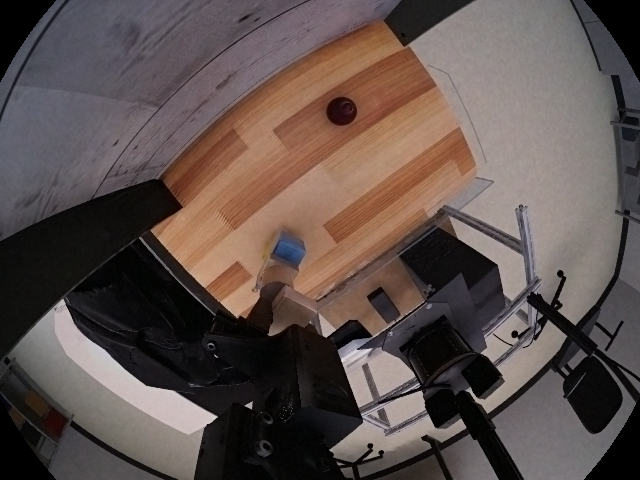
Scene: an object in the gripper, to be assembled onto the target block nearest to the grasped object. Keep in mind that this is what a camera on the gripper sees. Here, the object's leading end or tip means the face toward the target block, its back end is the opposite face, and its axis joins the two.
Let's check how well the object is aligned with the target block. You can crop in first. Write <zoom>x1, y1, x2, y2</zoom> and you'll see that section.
<zoom>220, 250, 320, 350</zoom>
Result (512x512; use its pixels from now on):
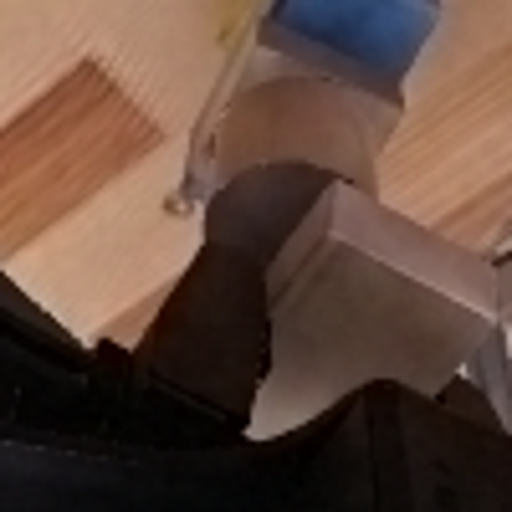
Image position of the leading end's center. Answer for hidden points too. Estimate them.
[313, 349]
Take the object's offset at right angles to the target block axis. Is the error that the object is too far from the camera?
Yes
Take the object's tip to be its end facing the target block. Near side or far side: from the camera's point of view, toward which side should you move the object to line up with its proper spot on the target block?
Near side
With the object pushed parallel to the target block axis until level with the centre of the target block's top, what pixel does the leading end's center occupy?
[314, 304]
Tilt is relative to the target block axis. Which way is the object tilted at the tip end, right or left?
Right
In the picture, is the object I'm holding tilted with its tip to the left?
No
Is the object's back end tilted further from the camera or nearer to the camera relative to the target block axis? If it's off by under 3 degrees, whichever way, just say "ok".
ok
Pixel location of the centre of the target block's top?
[291, 237]
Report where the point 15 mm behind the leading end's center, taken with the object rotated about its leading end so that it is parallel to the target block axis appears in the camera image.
[313, 411]
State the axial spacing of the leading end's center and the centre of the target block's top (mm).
12 mm
